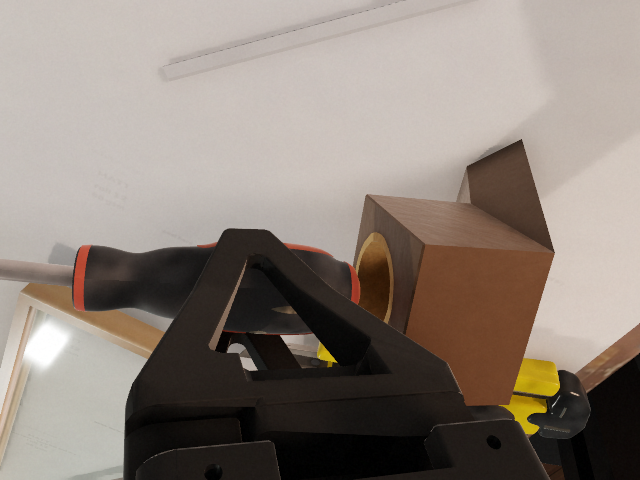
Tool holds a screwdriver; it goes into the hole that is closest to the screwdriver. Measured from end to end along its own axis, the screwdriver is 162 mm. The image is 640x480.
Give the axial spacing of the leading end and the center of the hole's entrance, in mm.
6

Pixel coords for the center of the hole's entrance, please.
(371, 287)

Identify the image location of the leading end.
(357, 293)

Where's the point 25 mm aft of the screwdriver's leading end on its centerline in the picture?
(282, 287)

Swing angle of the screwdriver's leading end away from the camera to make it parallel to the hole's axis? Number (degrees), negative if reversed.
1

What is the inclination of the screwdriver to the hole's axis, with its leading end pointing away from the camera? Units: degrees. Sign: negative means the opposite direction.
-1

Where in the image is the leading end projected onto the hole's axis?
(354, 286)

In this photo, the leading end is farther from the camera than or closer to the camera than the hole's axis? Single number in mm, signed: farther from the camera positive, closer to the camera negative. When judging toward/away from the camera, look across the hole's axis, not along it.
-3

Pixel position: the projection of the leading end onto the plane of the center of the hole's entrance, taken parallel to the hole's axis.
(374, 294)

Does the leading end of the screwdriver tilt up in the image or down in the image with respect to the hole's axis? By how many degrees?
2° down

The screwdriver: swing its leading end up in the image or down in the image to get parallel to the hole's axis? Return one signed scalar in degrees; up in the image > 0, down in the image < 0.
2

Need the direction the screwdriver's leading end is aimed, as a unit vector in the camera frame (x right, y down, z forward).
[0.96, 0.10, 0.25]
